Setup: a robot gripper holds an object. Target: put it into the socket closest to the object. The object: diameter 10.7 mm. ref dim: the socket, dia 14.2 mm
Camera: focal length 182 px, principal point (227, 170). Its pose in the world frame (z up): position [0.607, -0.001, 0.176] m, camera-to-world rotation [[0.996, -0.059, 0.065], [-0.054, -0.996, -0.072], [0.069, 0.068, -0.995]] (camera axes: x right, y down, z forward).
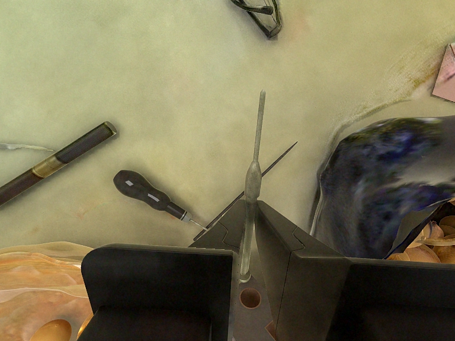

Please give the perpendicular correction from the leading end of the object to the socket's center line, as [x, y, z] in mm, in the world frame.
[5.0, -0.8, 3.0]
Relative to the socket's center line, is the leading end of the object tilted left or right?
Left
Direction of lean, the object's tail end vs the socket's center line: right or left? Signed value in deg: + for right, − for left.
5
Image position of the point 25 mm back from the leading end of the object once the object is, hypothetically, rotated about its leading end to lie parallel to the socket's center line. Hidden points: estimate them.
(242, 248)
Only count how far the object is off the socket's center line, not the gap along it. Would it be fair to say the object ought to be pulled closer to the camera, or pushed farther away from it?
pulled
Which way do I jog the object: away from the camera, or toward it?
toward
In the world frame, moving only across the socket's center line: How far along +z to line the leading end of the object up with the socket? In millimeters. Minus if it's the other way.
3
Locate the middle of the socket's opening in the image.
(250, 297)
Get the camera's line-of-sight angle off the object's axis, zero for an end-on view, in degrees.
34 degrees
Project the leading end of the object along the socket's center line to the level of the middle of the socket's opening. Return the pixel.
(242, 294)
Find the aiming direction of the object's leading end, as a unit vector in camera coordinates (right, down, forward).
[-0.03, 0.90, 0.44]
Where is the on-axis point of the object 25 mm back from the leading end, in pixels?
(245, 252)
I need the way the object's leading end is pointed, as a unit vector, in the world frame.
[-0.06, -0.92, -0.38]
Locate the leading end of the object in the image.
(242, 276)
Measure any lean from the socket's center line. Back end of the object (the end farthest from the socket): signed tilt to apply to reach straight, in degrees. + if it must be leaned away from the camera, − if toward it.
7°
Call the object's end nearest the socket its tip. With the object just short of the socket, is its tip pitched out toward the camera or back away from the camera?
Back away from the camera
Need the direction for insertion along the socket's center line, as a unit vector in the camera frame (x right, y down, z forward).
[0.03, 0.95, 0.32]
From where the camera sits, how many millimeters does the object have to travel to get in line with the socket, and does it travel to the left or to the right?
5 mm, to the right
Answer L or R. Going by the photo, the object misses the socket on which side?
L
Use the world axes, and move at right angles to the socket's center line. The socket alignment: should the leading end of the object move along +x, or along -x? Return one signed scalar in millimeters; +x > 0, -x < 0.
5
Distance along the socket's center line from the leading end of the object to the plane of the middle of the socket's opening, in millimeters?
17 mm
